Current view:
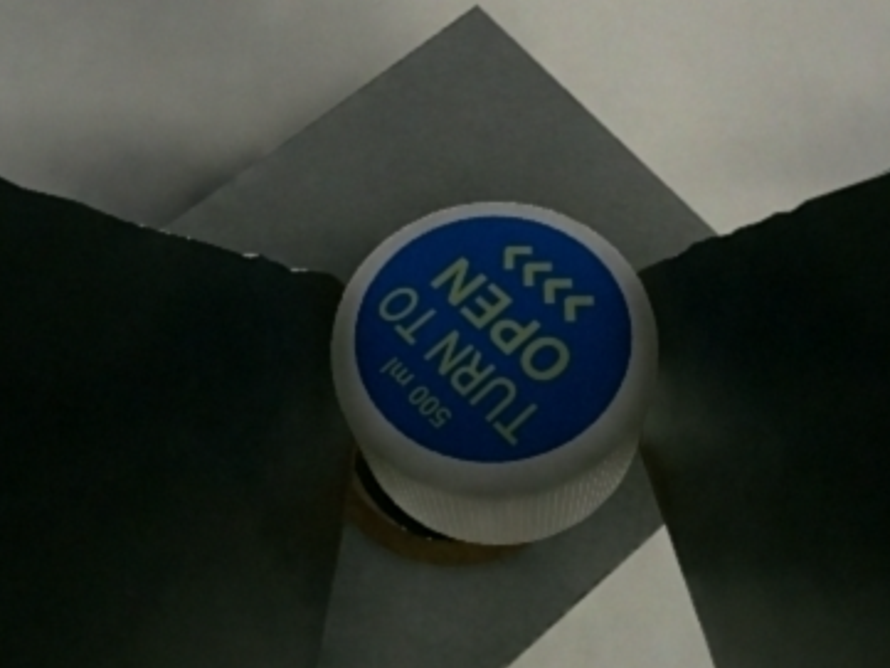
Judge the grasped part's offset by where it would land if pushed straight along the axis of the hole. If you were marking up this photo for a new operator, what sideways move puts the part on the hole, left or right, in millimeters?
Left, 6.6 mm
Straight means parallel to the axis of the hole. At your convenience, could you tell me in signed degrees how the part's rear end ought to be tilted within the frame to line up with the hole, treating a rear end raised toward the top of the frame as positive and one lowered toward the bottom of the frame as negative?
-13°
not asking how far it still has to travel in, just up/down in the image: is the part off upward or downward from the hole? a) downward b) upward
a
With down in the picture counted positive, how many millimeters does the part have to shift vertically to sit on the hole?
-2.7 mm
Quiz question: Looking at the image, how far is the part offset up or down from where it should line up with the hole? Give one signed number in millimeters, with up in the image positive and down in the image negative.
-2.7 mm
